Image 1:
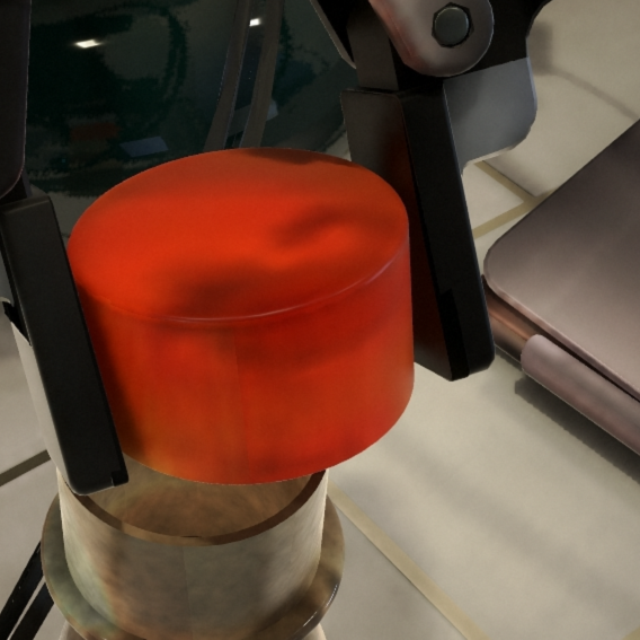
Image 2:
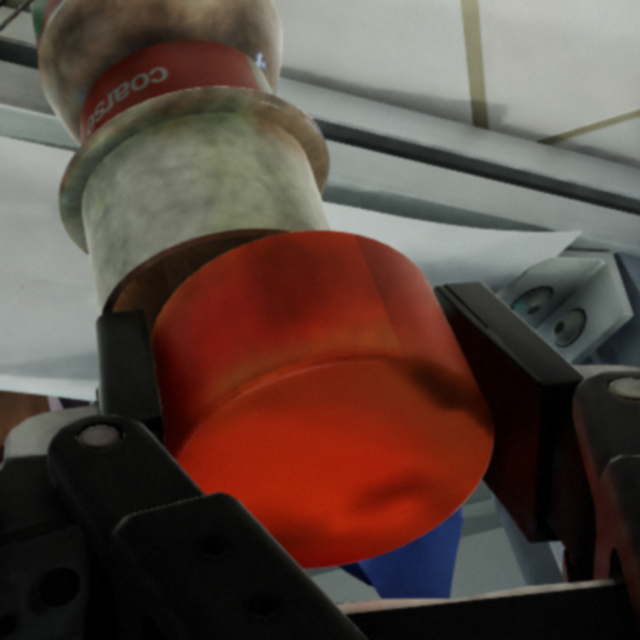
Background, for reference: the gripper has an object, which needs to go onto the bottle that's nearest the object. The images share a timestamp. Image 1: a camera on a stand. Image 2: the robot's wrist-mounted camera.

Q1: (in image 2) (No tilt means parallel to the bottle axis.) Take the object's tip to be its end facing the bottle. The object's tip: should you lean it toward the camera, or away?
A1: toward

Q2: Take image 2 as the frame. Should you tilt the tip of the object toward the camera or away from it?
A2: toward

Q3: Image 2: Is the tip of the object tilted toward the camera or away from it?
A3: away

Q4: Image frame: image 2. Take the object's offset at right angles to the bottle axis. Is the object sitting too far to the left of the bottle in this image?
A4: No

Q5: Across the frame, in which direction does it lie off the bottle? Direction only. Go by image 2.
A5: right
